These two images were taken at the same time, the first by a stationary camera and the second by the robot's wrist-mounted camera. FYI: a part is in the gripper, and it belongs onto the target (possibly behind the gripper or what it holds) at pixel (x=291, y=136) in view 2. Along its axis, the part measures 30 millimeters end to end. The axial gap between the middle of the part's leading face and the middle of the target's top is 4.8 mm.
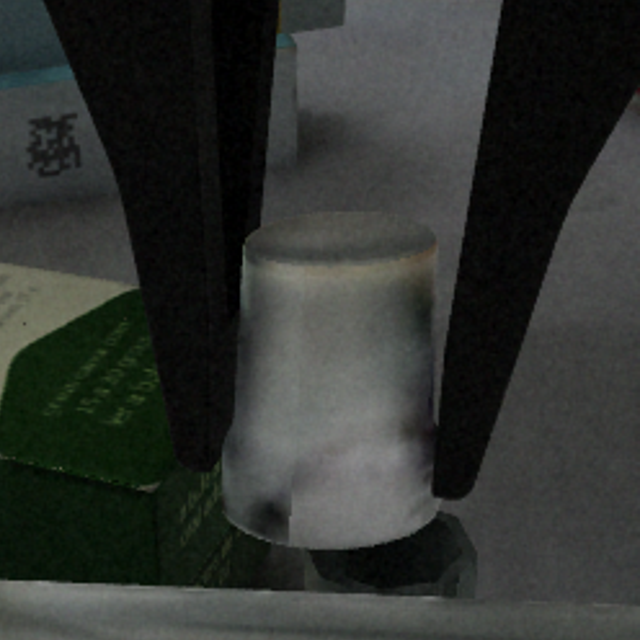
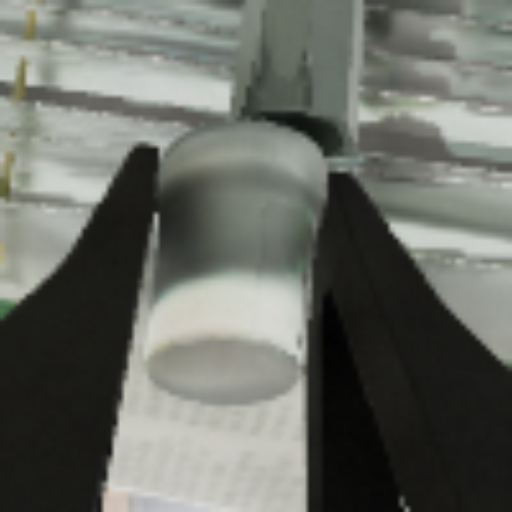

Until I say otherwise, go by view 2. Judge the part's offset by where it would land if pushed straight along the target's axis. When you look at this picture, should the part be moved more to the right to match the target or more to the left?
right
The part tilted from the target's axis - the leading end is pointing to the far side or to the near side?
Far side
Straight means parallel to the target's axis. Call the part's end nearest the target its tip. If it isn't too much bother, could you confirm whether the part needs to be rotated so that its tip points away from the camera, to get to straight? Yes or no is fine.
No
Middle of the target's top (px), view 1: [389, 545]
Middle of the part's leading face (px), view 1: [329, 507]
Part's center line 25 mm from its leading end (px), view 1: [338, 280]
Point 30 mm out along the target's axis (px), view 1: [398, 297]
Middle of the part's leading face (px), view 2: [242, 164]
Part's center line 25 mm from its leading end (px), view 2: [226, 337]
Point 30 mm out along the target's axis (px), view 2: [272, 359]
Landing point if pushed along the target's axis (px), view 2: [246, 132]
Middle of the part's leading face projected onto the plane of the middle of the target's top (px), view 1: [328, 544]
